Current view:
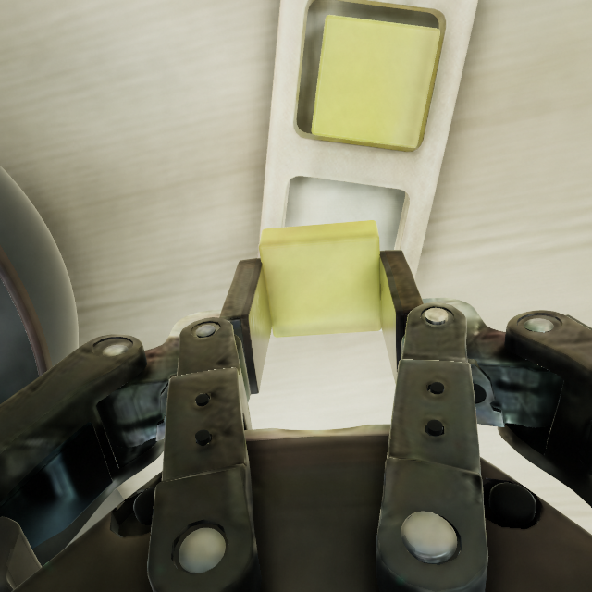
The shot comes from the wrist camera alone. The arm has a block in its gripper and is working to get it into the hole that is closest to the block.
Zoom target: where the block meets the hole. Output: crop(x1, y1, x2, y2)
crop(170, 100, 480, 410)
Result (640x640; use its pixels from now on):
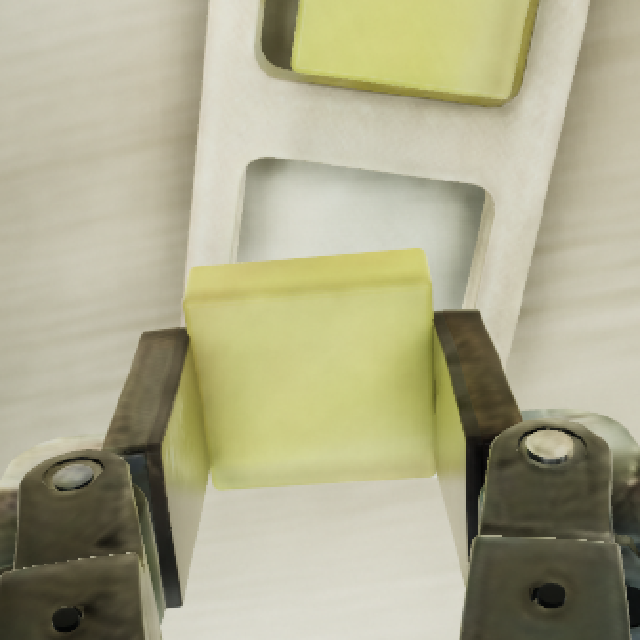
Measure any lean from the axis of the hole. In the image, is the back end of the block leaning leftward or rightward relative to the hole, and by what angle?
Rightward, 3.1°
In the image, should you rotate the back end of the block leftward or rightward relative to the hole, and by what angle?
Leftward, 3.1°
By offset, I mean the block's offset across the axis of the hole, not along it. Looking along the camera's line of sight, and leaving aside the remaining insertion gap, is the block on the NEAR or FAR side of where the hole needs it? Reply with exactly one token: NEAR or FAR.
FAR
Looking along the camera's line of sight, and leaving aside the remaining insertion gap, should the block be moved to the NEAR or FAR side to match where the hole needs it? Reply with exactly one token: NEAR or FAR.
NEAR
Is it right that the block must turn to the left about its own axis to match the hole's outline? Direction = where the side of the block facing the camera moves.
no
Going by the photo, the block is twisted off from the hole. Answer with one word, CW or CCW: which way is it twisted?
CCW
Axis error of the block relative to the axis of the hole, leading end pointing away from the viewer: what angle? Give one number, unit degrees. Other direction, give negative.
-10.1
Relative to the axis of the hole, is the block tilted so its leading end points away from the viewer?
no
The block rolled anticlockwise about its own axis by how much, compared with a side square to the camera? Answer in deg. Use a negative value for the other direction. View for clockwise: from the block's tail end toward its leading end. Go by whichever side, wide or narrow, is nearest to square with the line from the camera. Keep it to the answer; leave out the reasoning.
4.0
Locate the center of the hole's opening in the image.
(351, 292)
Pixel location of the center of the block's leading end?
(315, 353)
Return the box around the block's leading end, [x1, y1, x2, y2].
[188, 244, 430, 450]
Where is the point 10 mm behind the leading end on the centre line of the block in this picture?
(315, 391)
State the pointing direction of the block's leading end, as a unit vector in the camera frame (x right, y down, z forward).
[0.04, -0.56, 0.83]
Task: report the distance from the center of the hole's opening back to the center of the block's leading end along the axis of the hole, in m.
0.0202
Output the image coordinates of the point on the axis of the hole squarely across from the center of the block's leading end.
(350, 335)
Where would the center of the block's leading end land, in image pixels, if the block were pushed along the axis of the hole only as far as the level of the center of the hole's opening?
(319, 308)
